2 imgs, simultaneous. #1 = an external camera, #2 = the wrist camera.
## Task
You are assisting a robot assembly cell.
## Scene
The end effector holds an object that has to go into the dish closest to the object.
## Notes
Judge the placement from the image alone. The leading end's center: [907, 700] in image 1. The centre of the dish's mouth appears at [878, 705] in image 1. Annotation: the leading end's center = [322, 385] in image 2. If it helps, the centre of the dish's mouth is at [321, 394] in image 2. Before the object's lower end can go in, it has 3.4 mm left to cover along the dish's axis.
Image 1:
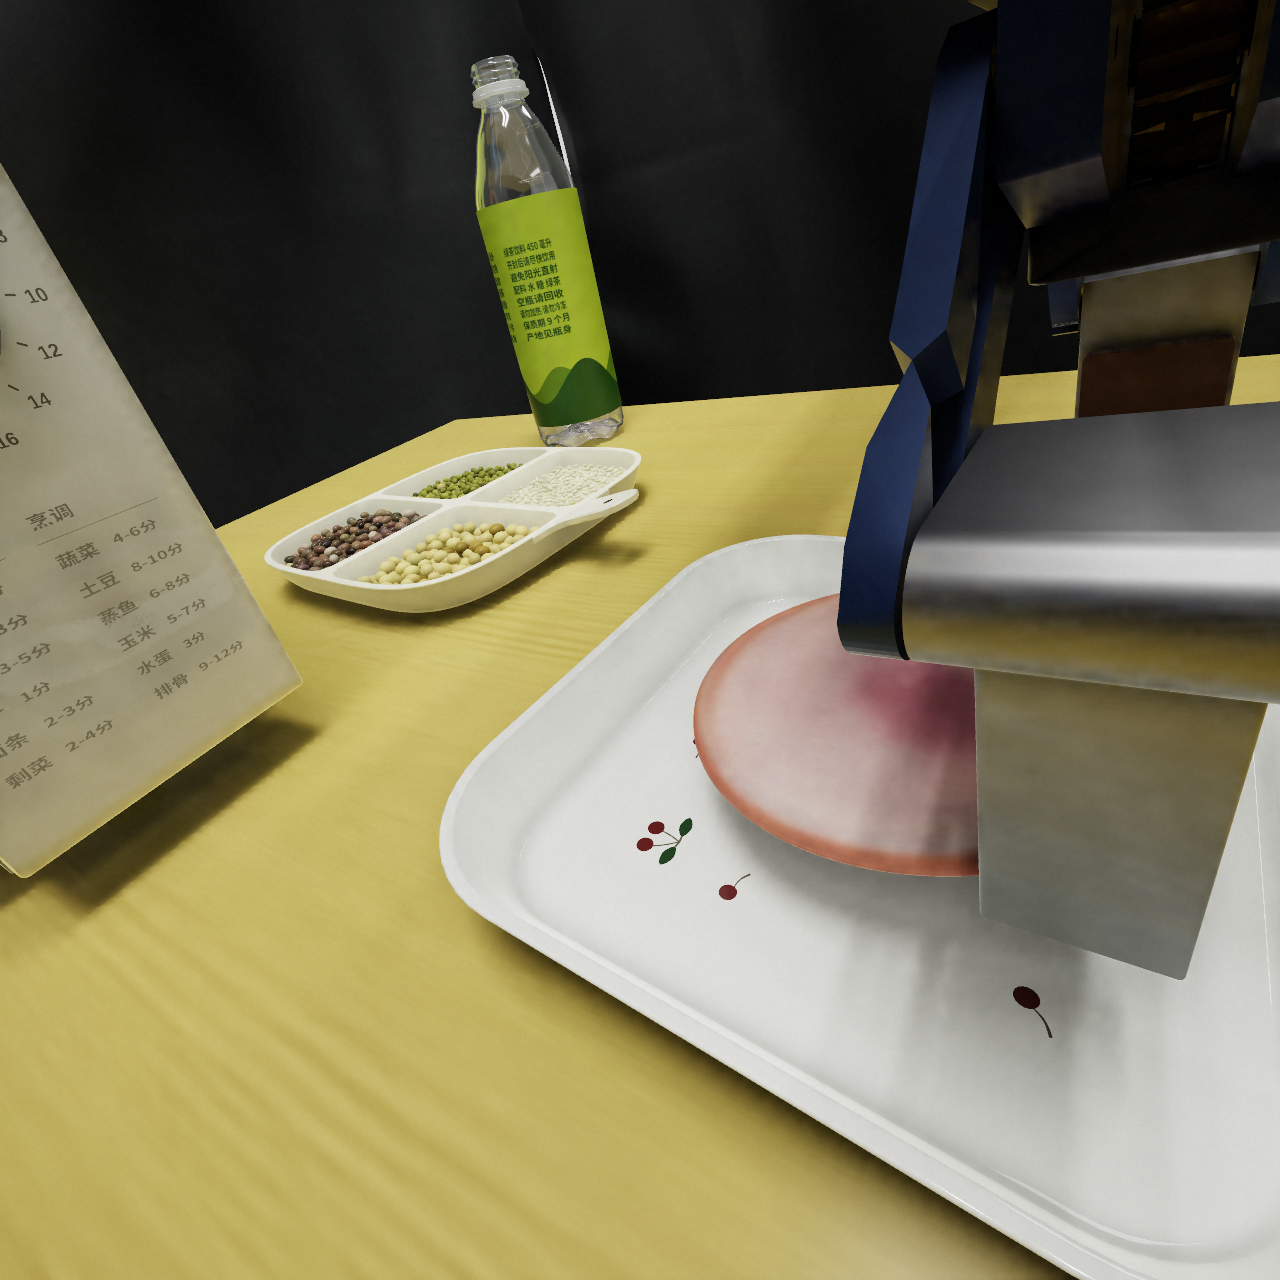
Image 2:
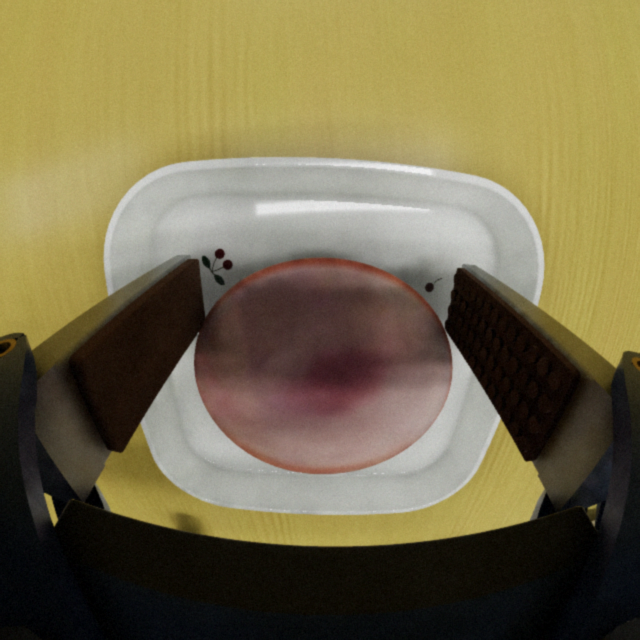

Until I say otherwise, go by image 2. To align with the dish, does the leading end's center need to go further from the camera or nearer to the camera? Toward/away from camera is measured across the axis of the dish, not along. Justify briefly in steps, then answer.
Image 2: leading end at [322, 385], dish at [321, 394]
Image 1: leading end at [907, 700], dish at [878, 705]
Let g be the gap along the axis, d the offset away from image 2's camera, and s the offset to the right in image 2
s ≈ 0.7 mm
In image 2 it looks -2.9 mm out along the axis: 0.59 g + 0.81 d = -2.9
In image 1 it looks 5.5 mm across the axis (right is positive): -0.96 d - 0.27 s = 5.5
Solving: g = 3.2 mm, d = -5.9 mm
Answer: Further

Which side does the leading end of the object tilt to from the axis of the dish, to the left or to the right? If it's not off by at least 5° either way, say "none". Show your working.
Leading end at [322, 385]
10 mm back along its center line: [322, 405]
If it were straight, that would be at [323, 404]
The difference has a component of 0.1 px to the left
At about 3.31 px/mm, that's 0.1 / 3.31 = 0.0 mm
Its rear end leans asin(0.0 / 10) = 0° that way
Answer: none

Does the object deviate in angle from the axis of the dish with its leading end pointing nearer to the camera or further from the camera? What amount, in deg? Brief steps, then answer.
If it were straight, the object would be seen about 34° from end-on
It's seen about 37° from end-on
Its rear end leans 37 - 34 = 3° further from the camera, so its leading end points nearer to the camera
Answer: 3° nearer
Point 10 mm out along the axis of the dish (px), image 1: [877, 666]
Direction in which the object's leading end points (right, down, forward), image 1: [0.24, 0.84, 0.49]
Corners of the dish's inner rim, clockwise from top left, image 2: [102, 181], [551, 201], [455, 504], [172, 496]
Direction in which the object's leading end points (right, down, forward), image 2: [0.01, -0.43, 0.90]
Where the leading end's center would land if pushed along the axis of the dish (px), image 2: [322, 380]
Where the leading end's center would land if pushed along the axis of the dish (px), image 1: [907, 713]

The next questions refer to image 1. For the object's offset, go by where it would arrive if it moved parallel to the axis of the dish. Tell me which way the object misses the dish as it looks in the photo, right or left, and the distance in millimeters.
Right, 5.6 millimeters

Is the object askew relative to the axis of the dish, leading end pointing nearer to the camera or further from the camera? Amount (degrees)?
1° nearer
